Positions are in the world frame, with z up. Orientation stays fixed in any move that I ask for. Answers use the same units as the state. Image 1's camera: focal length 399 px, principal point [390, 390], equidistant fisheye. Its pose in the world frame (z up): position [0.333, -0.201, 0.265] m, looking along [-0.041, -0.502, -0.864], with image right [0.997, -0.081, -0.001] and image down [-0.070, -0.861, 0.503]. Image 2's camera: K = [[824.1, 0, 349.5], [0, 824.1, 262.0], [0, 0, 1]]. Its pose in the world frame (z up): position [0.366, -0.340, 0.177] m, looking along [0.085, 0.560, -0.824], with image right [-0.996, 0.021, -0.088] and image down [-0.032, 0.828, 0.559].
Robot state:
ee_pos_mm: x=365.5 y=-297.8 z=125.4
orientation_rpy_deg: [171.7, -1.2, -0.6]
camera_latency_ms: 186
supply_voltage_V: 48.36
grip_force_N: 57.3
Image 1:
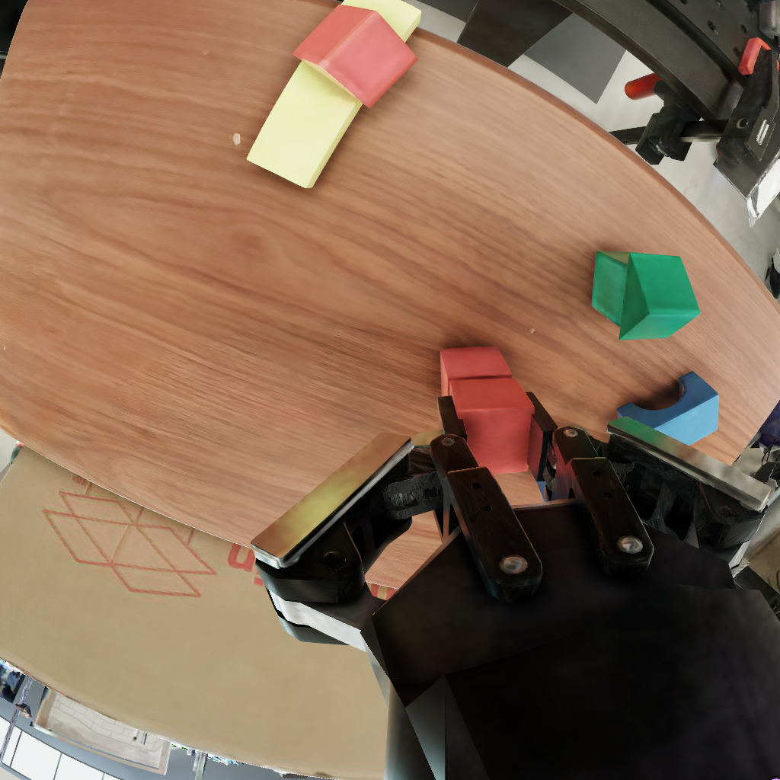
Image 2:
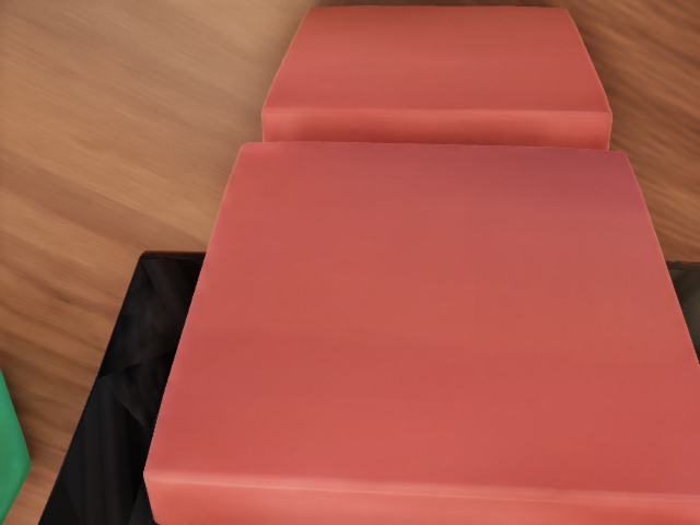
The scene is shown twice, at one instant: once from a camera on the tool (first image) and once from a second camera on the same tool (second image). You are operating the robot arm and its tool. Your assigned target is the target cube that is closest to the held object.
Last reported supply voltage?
48.36 V
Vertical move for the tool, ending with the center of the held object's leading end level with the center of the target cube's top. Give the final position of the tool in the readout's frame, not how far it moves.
x=365.5 y=-297.8 z=122.5
